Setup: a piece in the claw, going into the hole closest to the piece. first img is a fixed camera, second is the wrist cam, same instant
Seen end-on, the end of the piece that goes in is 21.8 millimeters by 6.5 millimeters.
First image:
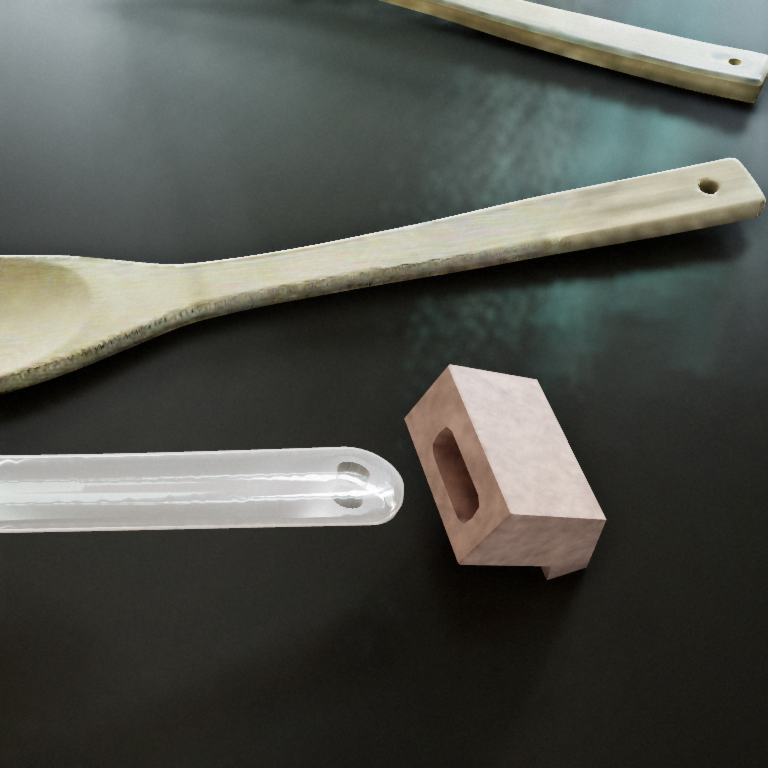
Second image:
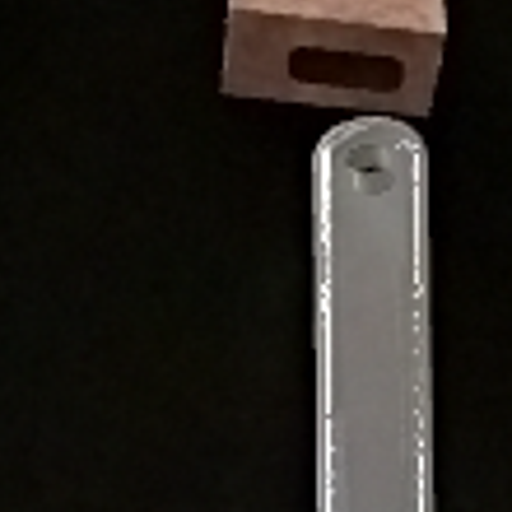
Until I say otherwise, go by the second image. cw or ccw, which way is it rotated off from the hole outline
ccw
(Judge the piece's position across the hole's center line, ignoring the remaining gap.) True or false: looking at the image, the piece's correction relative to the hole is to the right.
False
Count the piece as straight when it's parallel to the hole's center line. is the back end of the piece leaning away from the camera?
yes
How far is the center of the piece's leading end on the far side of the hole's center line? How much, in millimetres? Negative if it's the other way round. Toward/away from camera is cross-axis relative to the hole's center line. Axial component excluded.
0
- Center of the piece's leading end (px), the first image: (398, 483)
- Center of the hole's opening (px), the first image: (454, 474)
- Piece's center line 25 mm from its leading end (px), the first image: (294, 487)
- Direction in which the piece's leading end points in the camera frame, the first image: [0.88, 0.01, 0.48]
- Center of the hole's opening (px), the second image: (347, 70)
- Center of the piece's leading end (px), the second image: (369, 123)
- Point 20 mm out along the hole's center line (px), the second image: (347, 129)
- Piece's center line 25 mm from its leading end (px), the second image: (372, 222)
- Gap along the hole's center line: 18 mm
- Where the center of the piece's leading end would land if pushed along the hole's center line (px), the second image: (367, 70)
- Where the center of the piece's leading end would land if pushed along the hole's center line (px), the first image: (461, 487)
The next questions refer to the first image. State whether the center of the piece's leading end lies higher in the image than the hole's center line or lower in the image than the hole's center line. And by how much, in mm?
Lower, 3 mm
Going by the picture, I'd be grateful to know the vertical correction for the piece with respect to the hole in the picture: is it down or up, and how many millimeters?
Up, 3 mm
